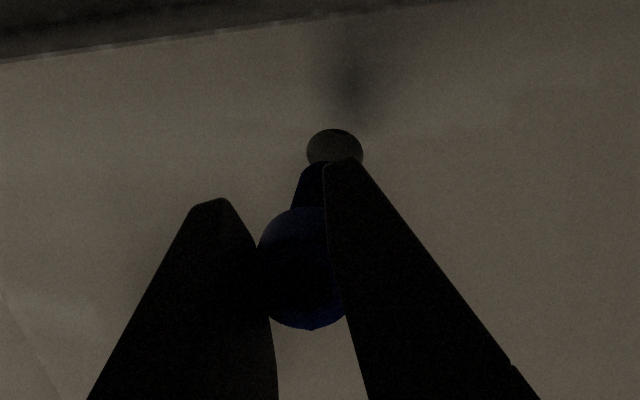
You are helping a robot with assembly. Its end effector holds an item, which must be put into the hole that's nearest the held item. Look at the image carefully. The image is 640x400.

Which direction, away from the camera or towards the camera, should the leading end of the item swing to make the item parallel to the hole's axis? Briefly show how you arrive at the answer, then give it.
If it were straight, the item would be seen about 35° from end-on
It's seen about 25° from end-on
Its tail end leans 35 - 25 = 10° towards the camera, so its leading end points away from the camera
Answer: towards

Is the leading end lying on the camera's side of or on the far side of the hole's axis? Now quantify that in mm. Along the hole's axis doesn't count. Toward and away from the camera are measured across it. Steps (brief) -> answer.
Leading end at (325, 184), hole at (334, 154)
Gap along the axis ≈ 9.0 mm
Pushed straight in, it lands at (333, 153)
Its miss has a component of 0.7 px towards the camera
Scale that way ≈ 5.3 px/mm
Offset = 0.7 / 5.3 = 0.1 mm
Answer: 0.1 mm to the camera's side
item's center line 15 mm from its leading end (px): (315, 231)
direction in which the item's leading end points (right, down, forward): [0.10, -0.43, 0.90]
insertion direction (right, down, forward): [0.15, -0.57, 0.81]
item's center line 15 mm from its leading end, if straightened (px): (310, 247)
